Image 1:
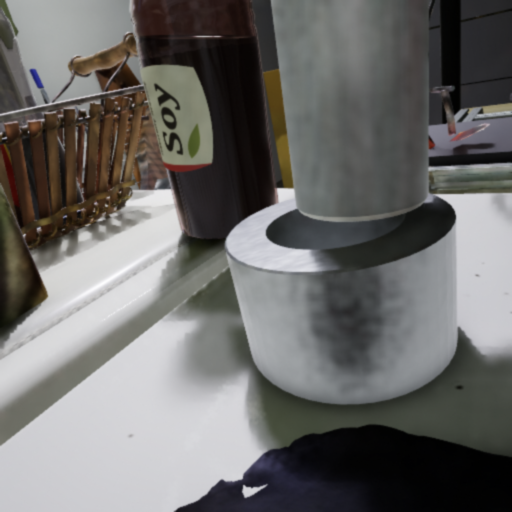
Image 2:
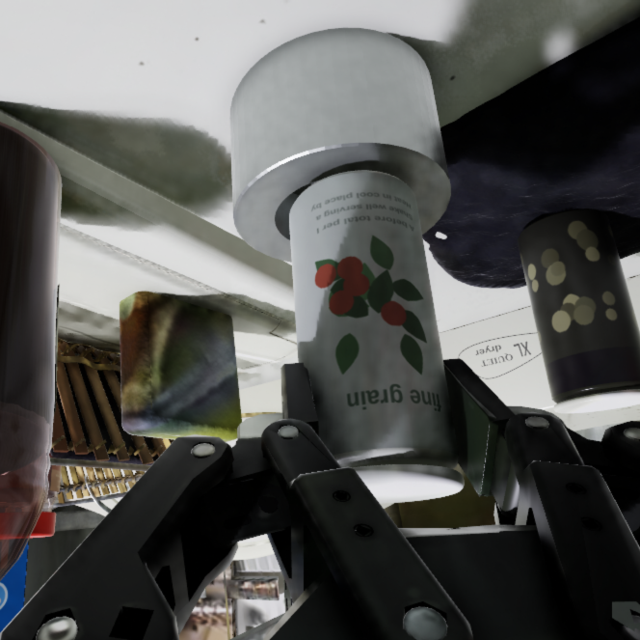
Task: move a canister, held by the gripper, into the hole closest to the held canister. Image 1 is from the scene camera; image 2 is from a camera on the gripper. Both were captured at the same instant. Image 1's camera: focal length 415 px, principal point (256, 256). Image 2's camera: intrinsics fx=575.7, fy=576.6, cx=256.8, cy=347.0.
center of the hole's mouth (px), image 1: (332, 220)
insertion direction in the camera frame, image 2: [-0.04, -0.94, 0.33]
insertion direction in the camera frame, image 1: [0.20, 0.90, 0.39]
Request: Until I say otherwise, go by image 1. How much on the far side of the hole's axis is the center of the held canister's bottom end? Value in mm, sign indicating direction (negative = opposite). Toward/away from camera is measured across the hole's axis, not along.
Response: 2.0
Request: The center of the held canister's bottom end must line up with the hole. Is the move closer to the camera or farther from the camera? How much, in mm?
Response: 2.0 mm closer
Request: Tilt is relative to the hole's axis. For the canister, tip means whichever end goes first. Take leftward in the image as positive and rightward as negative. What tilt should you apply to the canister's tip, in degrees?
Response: -2°
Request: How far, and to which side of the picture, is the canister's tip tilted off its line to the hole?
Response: 2° to the left
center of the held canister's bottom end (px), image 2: (351, 208)
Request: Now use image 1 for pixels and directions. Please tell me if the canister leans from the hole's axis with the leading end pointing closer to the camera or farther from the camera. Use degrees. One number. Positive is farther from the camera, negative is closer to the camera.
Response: -3
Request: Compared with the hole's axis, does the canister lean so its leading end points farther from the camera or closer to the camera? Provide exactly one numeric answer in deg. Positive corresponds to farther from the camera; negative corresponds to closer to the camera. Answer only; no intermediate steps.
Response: -3
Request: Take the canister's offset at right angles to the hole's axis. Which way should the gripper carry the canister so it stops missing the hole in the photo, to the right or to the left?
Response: It should carry it to the left.
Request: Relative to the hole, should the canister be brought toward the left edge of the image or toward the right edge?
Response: It should be brought toward the left edge.
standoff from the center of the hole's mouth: 3.6 mm
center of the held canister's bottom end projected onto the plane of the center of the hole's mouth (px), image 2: (350, 199)
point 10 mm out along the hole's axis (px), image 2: (342, 240)
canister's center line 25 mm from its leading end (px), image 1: (354, 126)
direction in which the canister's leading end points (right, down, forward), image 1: [0.16, 0.92, 0.36]
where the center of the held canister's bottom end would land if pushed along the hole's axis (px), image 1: (361, 214)
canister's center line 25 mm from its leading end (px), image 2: (357, 275)
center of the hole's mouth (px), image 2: (340, 215)
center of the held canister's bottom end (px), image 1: (360, 204)
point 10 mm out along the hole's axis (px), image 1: (328, 191)
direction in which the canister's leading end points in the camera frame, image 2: [-0.02, -0.92, 0.38]
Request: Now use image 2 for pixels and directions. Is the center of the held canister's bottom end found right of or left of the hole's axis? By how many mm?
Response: 4.1 mm right
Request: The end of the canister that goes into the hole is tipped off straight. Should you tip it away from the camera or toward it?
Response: toward
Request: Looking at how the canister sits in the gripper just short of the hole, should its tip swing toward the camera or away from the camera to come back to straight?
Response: Its tip should swing 3° toward the camera.
